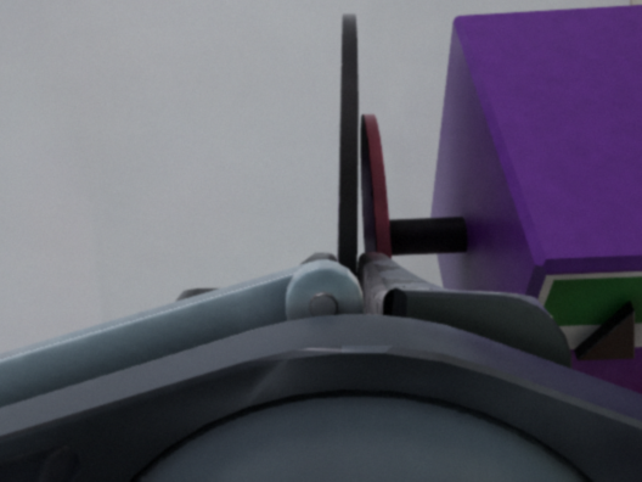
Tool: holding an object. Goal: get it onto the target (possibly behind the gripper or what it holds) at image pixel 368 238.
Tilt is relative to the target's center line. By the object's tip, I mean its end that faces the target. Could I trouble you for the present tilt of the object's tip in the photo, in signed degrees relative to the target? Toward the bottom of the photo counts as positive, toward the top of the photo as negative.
+4°

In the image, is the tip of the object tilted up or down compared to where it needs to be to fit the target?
down
